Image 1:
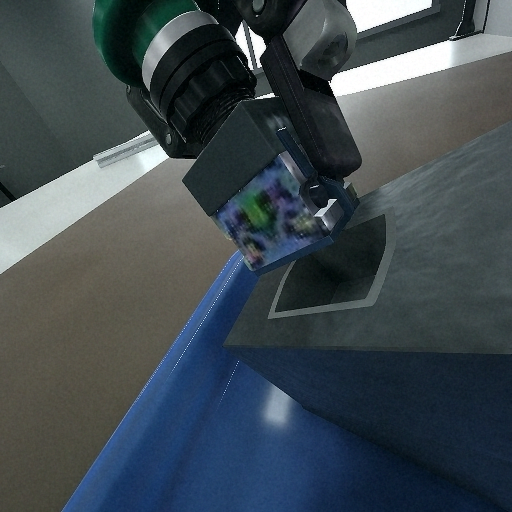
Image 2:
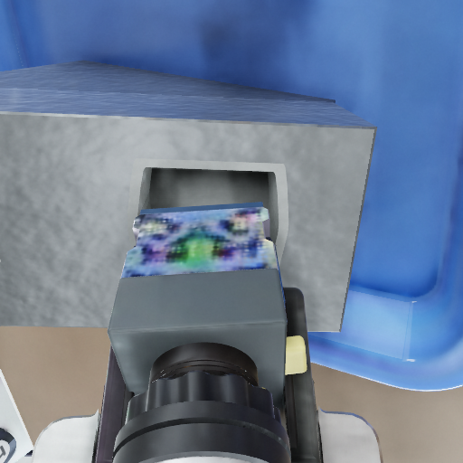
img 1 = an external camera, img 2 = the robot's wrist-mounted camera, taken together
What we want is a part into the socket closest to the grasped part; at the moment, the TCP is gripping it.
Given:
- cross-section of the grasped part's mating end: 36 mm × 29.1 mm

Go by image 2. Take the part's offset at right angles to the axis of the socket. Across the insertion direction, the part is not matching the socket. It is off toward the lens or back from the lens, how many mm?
Back from the lens, 2 mm.
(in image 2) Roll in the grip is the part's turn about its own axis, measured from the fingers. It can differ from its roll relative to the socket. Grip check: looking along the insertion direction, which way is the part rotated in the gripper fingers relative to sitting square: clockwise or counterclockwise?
Counterclockwise
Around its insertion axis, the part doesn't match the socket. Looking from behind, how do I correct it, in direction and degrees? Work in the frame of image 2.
Clockwise by 6°
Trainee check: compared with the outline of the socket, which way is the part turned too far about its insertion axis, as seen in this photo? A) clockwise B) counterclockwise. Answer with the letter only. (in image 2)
B
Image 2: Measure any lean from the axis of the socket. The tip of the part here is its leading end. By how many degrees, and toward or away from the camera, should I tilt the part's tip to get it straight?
14 degrees, away from the camera.
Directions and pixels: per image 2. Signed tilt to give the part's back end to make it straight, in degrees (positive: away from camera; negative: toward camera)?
-14°
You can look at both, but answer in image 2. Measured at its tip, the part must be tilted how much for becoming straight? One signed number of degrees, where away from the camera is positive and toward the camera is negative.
+14°
